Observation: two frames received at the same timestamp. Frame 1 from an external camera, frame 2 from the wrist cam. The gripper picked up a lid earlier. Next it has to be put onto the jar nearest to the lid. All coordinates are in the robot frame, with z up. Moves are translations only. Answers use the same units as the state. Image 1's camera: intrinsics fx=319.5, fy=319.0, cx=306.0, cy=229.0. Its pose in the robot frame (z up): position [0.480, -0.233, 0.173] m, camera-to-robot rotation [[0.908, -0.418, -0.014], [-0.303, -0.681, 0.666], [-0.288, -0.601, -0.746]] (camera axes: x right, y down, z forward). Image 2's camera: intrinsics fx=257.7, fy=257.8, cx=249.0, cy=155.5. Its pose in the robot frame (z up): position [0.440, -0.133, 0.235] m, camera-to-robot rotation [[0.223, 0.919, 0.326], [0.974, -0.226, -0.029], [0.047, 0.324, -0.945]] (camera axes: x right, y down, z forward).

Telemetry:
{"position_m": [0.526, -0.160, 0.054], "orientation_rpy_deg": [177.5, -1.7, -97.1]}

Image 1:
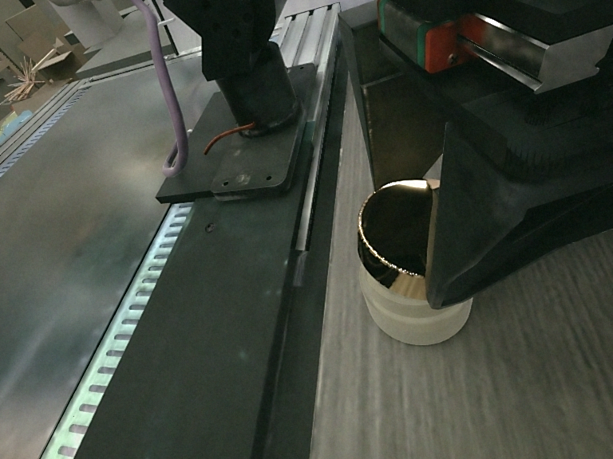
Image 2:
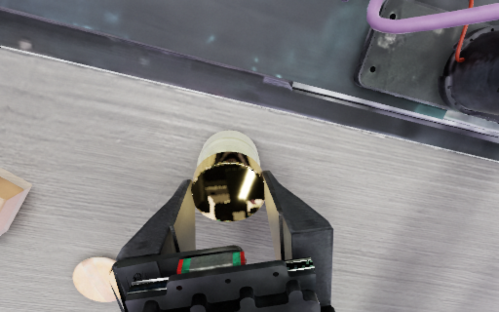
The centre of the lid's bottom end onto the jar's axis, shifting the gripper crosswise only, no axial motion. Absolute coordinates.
[0.522, -0.160, 0.054]

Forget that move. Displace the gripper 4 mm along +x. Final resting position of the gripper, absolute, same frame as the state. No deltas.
[0.530, -0.160, 0.054]
